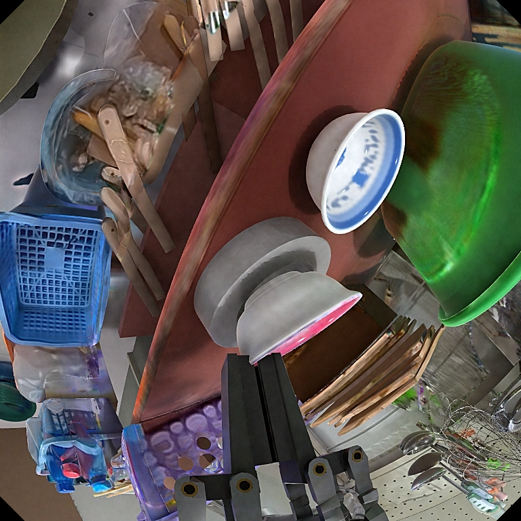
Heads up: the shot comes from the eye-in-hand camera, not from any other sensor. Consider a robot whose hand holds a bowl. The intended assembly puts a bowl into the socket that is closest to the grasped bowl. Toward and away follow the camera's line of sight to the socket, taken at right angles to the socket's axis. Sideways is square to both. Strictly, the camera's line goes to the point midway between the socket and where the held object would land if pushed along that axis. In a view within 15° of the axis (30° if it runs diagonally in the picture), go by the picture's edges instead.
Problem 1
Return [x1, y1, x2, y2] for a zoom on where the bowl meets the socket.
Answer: [120, 110, 370, 360]
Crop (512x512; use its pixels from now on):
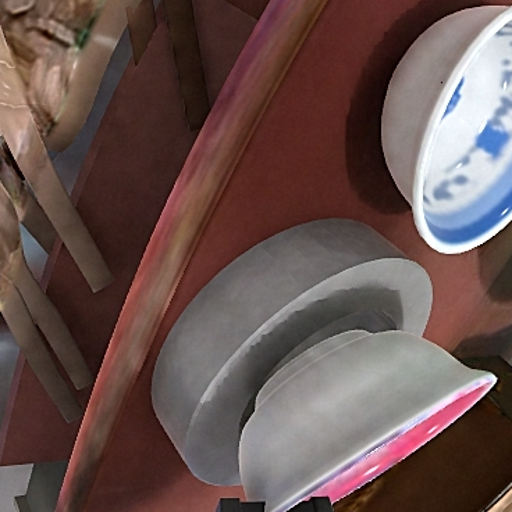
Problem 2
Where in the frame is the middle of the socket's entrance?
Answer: [323, 387]
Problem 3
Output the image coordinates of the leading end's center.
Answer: [314, 371]
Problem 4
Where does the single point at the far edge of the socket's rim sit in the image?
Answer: [345, 412]
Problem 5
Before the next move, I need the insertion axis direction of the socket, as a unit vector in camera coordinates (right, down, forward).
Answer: [-0.57, -0.61, 0.55]
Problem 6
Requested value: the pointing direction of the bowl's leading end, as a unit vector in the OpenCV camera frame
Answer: [-0.50, -0.75, 0.42]
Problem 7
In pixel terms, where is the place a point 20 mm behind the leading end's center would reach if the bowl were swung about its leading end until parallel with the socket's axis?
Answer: [354, 417]
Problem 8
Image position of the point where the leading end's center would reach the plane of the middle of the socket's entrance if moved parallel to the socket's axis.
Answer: [300, 356]
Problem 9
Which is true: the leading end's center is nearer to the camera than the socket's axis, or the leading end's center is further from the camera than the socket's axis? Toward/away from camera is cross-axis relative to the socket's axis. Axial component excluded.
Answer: nearer
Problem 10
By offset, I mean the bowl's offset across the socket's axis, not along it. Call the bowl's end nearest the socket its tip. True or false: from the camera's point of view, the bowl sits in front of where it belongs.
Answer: True
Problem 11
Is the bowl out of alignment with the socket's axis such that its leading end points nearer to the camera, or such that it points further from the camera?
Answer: nearer
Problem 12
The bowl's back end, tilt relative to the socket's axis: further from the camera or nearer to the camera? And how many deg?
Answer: 9° further
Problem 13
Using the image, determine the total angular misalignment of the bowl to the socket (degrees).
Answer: 12
